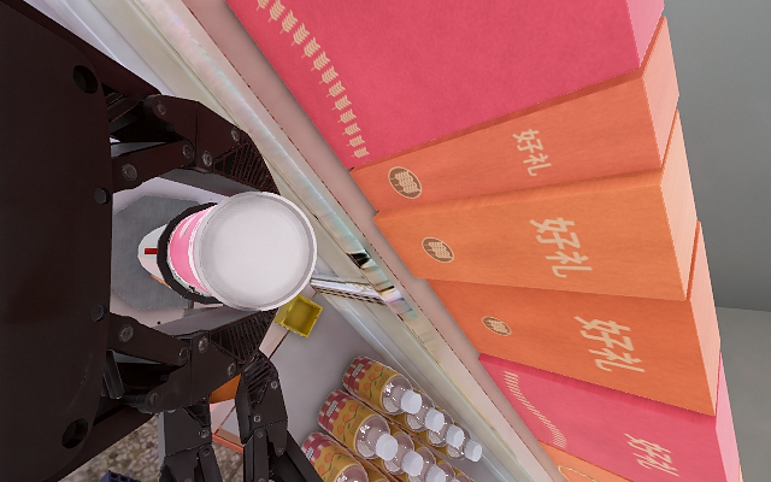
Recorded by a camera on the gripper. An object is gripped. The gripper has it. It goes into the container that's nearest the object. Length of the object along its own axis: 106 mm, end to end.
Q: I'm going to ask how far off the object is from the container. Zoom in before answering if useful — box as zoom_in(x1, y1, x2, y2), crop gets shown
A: zoom_in(80, 160, 280, 360)
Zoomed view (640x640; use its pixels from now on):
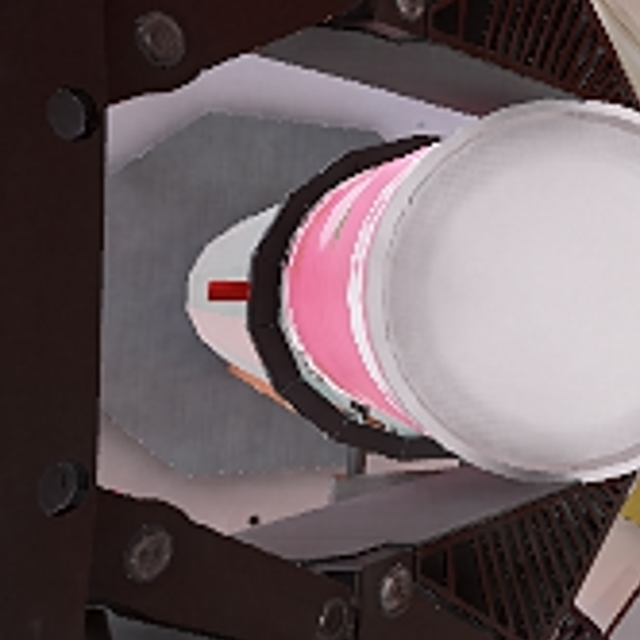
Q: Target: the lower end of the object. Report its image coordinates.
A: (433, 287)
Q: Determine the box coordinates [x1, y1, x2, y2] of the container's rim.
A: [283, 161, 581, 433]
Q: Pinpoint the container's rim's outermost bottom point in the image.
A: (442, 435)
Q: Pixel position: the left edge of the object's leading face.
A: (280, 286)
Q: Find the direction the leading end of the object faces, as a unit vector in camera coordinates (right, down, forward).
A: [-0.63, 0.02, 0.77]
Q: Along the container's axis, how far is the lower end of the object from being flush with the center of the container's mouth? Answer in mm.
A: Can't tell exactly when looking along the axis: probably 0 to 26 mm. A look from the side would help.
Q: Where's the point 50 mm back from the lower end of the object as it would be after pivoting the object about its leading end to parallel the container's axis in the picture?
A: (493, 286)
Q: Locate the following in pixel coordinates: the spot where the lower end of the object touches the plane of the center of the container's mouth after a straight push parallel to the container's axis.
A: (432, 287)
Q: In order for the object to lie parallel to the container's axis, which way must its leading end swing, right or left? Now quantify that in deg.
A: Left, 1 degree
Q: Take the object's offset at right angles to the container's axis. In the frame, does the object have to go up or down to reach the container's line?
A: It has to go down in the frame.
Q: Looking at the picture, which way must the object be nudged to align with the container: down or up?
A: Down
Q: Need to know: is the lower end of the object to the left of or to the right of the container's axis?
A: Left
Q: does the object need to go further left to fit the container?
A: no
